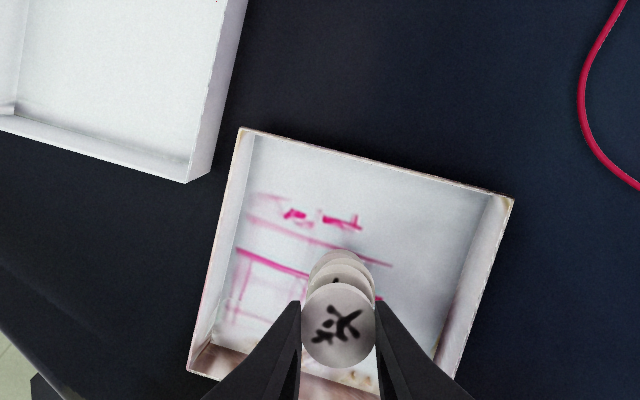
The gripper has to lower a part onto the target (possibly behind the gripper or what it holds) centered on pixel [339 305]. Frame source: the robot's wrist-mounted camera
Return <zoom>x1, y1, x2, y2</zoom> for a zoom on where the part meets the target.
<zoom>280, 230, 410, 360</zoom>
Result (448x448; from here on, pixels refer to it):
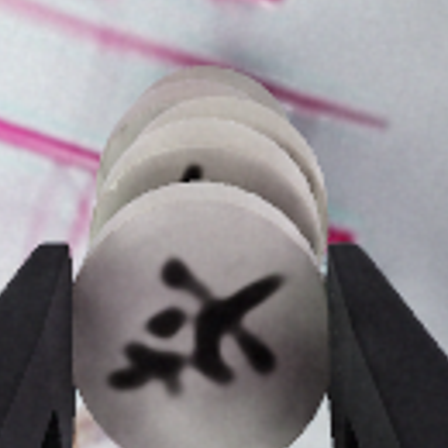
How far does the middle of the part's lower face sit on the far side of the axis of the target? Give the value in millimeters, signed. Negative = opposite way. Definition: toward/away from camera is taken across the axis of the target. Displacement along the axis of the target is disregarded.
+2
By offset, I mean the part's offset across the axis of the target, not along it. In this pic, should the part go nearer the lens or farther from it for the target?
Nearer
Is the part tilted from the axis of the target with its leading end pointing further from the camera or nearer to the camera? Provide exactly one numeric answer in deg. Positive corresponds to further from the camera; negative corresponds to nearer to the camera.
+10
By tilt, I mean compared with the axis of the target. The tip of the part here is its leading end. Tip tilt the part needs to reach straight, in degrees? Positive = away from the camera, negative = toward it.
-10°
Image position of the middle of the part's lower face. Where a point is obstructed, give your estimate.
(200, 306)
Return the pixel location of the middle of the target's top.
(203, 260)
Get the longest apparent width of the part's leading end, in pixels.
257 px
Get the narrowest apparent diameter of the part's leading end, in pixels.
247 px
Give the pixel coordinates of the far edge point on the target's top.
(193, 372)
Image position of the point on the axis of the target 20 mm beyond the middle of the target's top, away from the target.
(194, 354)
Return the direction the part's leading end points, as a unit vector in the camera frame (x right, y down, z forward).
[0.06, 0.08, 0.99]
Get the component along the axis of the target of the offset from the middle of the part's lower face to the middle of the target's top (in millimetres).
6 mm
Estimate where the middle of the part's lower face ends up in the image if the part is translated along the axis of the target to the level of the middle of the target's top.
(202, 281)
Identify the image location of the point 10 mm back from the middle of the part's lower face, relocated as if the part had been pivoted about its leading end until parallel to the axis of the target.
(196, 355)
